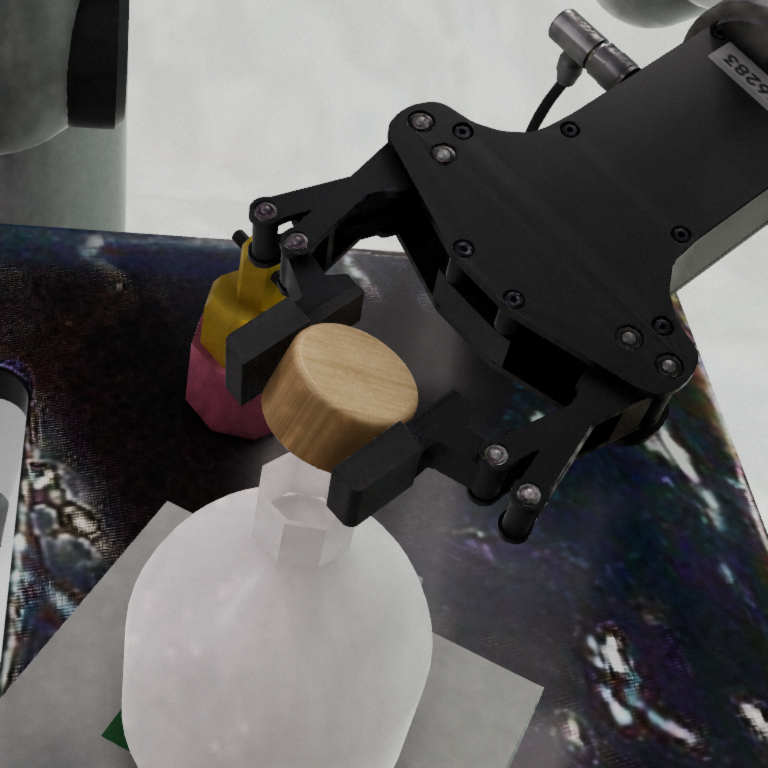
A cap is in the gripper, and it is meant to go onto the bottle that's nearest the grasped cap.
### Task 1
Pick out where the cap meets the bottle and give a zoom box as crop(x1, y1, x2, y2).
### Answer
crop(180, 320, 420, 560)
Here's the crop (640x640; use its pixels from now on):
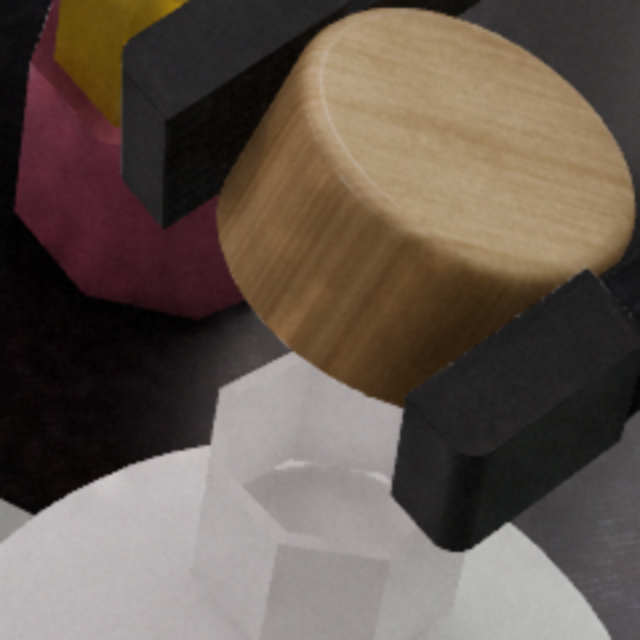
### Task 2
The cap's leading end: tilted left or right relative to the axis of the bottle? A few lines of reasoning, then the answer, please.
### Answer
Leading end at (383, 275)
10 mm back along its center line: (438, 192)
If it were straight, that would be at (401, 187)
The difference has a component of 36.8 px right
At about 12.64 px/mm, that's 36.8 / 12.64 = 2.9 mm
Its rear end leans asin(2.9 / 10) = 17° that way, so its leading end points left
So: Left
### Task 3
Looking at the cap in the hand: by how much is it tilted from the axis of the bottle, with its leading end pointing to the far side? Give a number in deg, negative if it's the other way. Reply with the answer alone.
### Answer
-5
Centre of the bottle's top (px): (346, 450)
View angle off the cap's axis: 52 degrees
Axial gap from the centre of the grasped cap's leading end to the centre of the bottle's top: 21.2 mm
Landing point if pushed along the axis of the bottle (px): (348, 448)
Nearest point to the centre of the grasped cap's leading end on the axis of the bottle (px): (381, 277)
